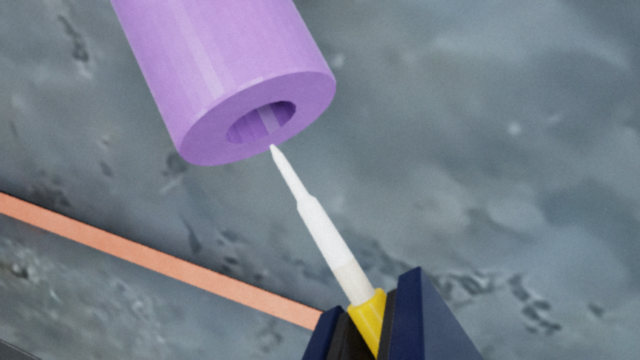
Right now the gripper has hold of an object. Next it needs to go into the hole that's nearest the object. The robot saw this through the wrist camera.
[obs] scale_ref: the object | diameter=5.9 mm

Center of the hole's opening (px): [261, 123]
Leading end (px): [271, 145]
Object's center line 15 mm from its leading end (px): [324, 233]
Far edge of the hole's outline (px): [267, 135]
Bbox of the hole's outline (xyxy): [225, 101, 295, 143]
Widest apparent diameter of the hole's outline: 77 px
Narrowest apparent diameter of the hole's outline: 29 px
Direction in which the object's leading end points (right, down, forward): [-0.52, -0.86, 0.03]
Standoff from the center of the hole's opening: 5.0 mm
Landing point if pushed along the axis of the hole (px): [257, 116]
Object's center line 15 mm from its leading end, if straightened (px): [317, 237]
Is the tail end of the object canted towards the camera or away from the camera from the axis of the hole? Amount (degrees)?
11° away
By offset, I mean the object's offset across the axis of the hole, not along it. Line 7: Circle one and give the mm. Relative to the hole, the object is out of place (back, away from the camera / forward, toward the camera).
Forward, toward the camera, 3.1 mm
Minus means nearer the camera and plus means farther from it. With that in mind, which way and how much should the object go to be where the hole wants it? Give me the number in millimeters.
+3.1 mm
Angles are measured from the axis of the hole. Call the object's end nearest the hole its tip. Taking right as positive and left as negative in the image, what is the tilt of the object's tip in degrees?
-5°
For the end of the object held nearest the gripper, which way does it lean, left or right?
right
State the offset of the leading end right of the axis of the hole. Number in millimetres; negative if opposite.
-0.1
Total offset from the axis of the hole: 3.1 mm
